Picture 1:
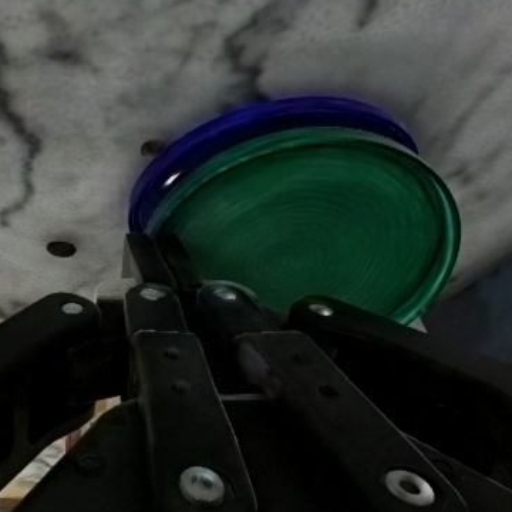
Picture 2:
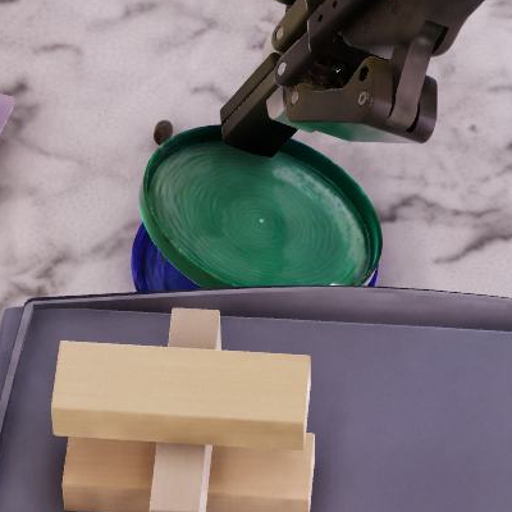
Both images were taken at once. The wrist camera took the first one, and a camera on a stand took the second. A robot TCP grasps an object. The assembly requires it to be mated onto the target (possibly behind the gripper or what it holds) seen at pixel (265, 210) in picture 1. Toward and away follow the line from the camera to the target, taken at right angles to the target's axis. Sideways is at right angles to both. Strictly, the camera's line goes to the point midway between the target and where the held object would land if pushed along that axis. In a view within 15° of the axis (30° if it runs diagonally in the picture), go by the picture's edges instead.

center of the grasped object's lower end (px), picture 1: x=282, y=258
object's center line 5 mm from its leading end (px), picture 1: x=287, y=268
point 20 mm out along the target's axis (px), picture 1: x=282, y=263
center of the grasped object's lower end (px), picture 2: x=257, y=226
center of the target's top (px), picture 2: x=254, y=259
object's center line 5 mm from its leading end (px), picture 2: x=261, y=216
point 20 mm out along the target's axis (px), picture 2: x=253, y=224
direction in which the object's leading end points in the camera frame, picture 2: [-0.28, 0.65, 0.71]
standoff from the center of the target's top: 0.0191 m
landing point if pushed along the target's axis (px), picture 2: x=258, y=258
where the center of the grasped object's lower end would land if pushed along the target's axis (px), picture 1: x=266, y=207
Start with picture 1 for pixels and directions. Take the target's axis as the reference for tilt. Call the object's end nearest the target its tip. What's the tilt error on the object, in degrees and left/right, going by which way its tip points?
3° left
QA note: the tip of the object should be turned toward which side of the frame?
Right
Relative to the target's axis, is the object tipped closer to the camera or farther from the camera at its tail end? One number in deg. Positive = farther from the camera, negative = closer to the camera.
-19
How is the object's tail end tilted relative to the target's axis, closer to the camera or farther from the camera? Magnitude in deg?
closer, 19°
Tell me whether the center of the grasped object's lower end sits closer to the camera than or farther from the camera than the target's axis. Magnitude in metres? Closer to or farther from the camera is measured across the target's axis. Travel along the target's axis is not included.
closer, 0.0012 m
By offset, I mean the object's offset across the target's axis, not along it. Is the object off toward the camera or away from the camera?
toward the camera
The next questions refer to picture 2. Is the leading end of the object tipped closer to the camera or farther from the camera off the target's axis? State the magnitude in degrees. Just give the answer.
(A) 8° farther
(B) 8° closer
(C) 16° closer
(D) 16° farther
B
